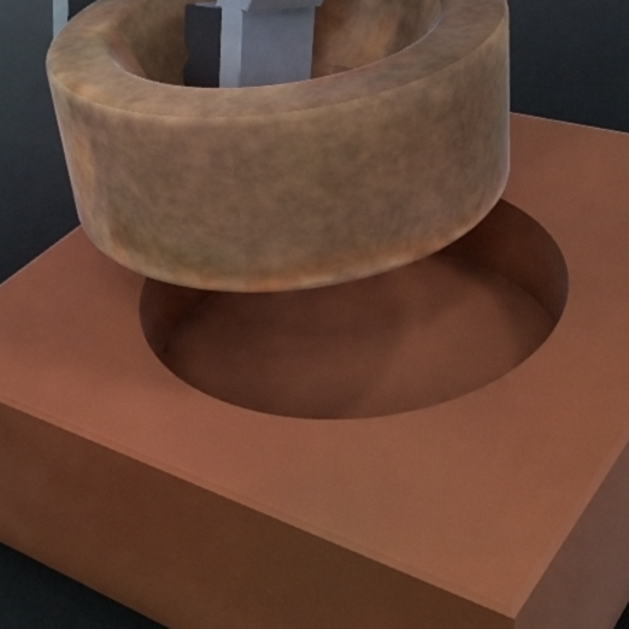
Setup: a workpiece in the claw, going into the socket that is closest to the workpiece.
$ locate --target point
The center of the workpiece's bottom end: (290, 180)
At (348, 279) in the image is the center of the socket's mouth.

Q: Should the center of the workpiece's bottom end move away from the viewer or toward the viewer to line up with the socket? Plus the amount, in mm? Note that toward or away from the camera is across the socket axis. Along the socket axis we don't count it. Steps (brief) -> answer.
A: Bottom at (290, 180), socket at (348, 279)
Gap along the axis ≈ 19.3 mm
Pushed straight in, it lands at (300, 267)
Its miss has a component of 17.1 px away from the viewer
Scale that way ≈ 2.96 px/mm
Offset = 17.1 / 2.96 = 5.8 mm
So: toward, 5.8 mm
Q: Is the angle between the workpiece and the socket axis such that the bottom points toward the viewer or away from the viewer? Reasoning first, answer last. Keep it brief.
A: If it were straight, the workpiece would be seen about 60° from end-on
It's seen about 63° from end-on
Its top leans 63 - 60 = 3° away from the viewer, so its bottom points toward the viewer
So: toward
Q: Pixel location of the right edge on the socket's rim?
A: (563, 257)
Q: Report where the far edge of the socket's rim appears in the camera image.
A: (334, 175)
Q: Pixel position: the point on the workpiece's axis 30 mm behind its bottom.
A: (272, 23)
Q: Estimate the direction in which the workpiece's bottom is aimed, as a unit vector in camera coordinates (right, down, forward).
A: [0.13, 0.84, 0.53]
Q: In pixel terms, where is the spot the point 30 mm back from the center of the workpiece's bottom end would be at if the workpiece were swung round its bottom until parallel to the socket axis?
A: (272, 26)
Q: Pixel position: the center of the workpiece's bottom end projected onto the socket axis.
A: (340, 190)
